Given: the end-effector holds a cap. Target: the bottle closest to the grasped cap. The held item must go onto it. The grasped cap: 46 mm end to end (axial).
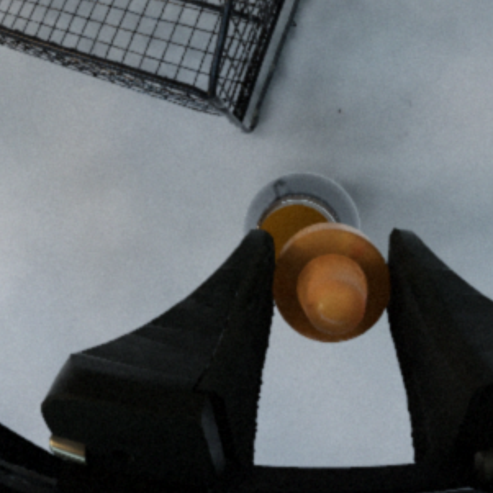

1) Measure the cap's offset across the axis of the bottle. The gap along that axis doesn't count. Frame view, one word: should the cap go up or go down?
up
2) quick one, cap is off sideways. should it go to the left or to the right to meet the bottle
to the left
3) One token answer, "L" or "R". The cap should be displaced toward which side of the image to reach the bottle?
L
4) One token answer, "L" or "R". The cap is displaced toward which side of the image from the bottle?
R
